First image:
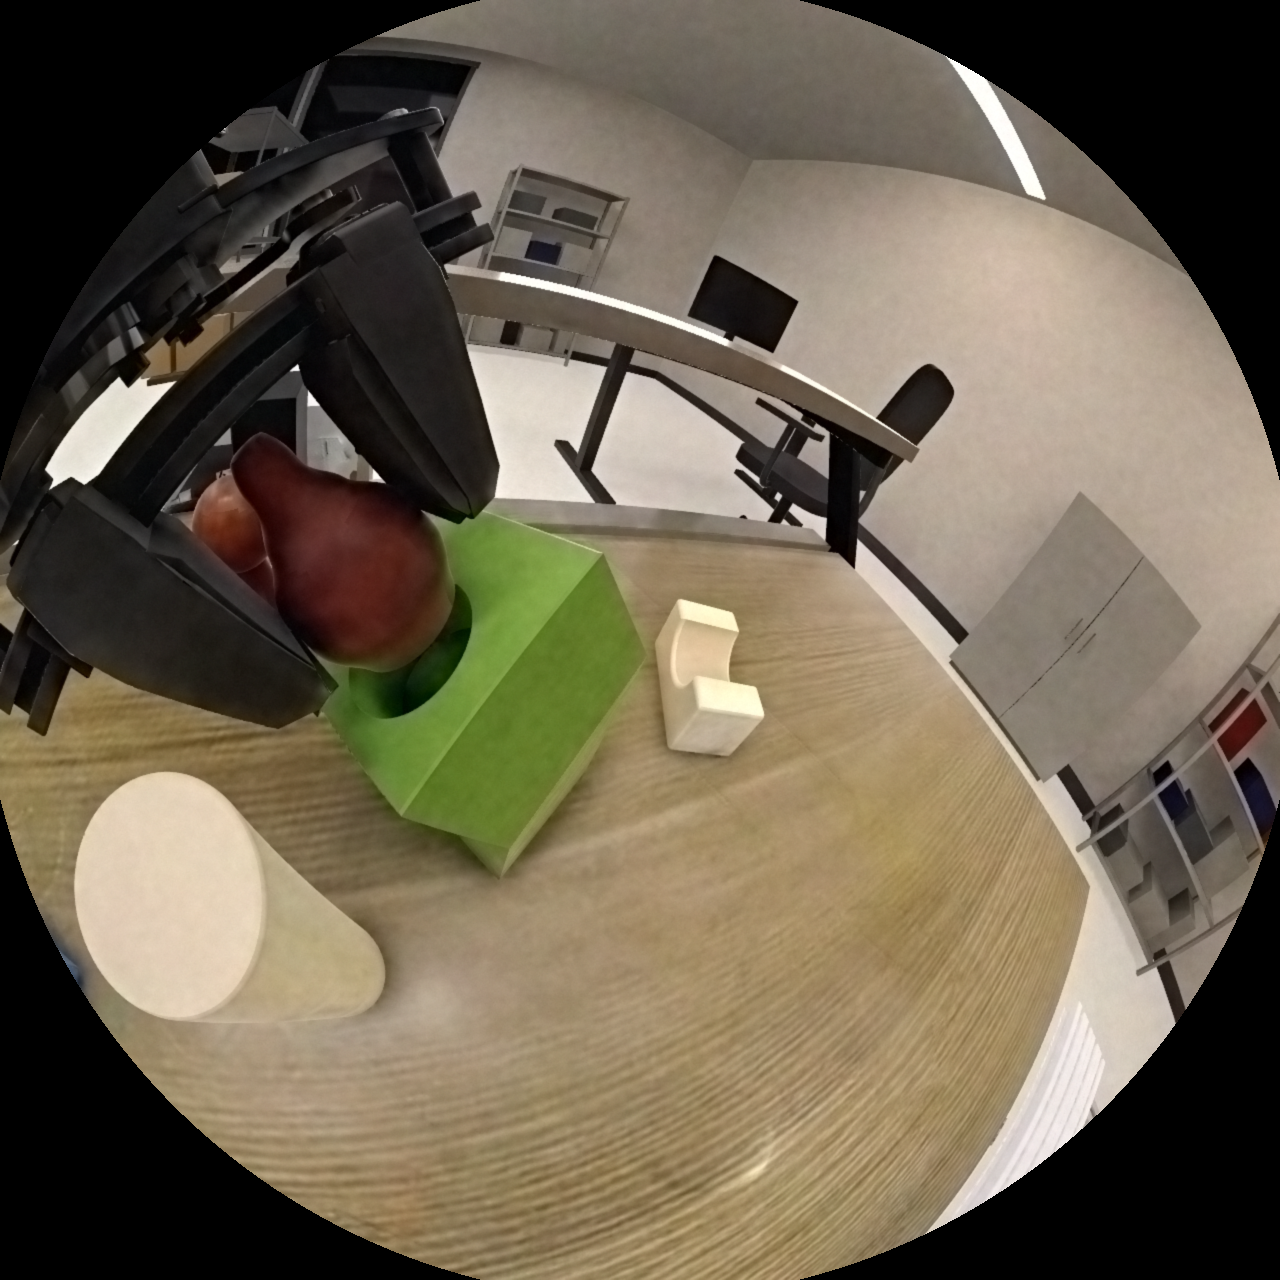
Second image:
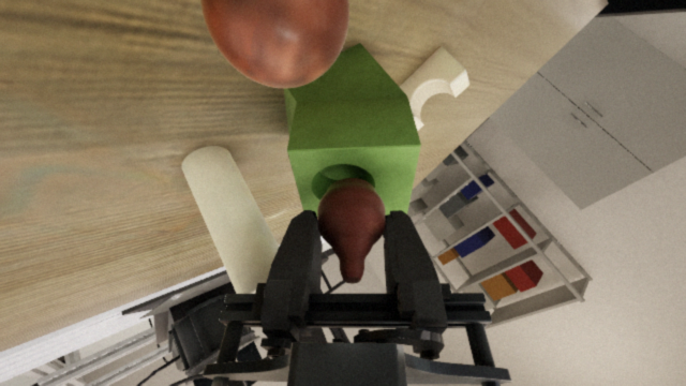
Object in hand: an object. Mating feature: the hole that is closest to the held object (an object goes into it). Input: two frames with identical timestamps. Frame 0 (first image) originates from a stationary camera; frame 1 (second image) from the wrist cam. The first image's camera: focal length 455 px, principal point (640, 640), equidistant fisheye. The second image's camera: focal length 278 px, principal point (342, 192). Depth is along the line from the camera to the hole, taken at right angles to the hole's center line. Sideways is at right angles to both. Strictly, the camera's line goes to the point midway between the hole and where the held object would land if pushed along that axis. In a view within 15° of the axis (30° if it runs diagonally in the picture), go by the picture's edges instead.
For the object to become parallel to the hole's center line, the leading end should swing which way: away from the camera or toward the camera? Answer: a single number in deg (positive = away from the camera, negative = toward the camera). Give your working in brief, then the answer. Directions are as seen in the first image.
Leading end at (403, 615)
30 mm back along its center line: (301, 512)
If it were straight, that would be at (303, 511)
The difference has a component of 0.8 px away from the camera
At about 1.77 px/mm, that's 0.8 / 1.77 = 0.5 mm
Its tail end leans asin(0.5 / 30) = 1° that way, so its leading end points toward the camera
Answer: 1
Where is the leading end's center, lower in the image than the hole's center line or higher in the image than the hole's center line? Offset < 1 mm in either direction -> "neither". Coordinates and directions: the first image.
higher
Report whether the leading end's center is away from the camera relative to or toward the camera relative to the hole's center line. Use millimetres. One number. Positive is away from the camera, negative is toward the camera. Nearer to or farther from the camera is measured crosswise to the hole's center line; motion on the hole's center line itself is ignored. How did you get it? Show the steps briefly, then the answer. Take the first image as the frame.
The first image: leading end at (403, 615), hole at (405, 643)
The second image: leading end at (351, 195), hole at (343, 187)
Let g be the gap along the axis, d the offset away from the first image's camera, and s the offset downward in the first image
s ≈ -4.0 mm
In the first image it looks 4.0 mm out along the axis: 0.79 g + 0.62 d + 0.02 s = 4.0
In the second image it looks 4.2 mm out along the axis: 0.74 g - 0.67 d + 0.02 s = 4.2
Solving: g = 5.5 mm, d = -0.4 mm
Answer: -0.4
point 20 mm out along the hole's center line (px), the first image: (342, 586)
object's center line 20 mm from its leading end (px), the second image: (351, 228)
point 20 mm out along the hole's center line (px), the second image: (343, 218)
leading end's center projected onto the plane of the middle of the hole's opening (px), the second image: (350, 187)
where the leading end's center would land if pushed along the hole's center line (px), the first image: (418, 629)
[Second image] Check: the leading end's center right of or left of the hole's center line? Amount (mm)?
4.0 mm right
